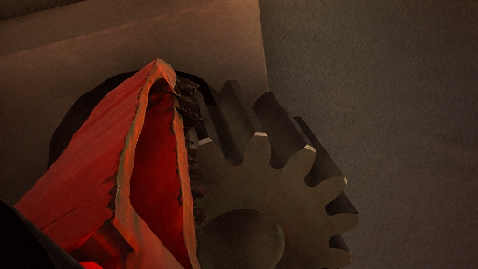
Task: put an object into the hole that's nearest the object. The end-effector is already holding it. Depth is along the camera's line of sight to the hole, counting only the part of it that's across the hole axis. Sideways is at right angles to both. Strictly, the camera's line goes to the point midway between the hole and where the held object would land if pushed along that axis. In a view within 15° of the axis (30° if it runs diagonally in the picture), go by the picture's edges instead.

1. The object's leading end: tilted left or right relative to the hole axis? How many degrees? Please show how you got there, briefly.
Leading end at (217, 175)
20 mm back along its center line: (234, 230)
If it were straight, that would be at (257, 228)
The difference has a component of 20.2 px left
At about 5.66 px/mm, that's 20.2 / 5.66 = 3.6 mm
Its rear end leans asin(3.6 / 20) = 10° that way, so its leading end points right
Answer: Right, 10 degrees
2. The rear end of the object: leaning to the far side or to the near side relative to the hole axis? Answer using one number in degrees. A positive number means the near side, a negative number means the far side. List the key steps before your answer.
If it were straight, the object would be seen about 36° from end-on
It's seen about 30° from end-on
Its rear end leans 36 - 30 = 6° to the near side, so its leading end points to the far side
Answer: 6
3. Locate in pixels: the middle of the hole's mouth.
(149, 161)
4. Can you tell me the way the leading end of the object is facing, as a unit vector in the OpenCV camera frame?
[-0.18, -0.41, 0.89]
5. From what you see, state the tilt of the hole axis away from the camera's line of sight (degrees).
31 degrees
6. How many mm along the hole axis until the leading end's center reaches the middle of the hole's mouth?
13.4 mm
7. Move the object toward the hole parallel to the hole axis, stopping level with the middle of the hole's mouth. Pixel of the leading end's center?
(196, 148)
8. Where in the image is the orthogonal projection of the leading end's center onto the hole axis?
(166, 191)
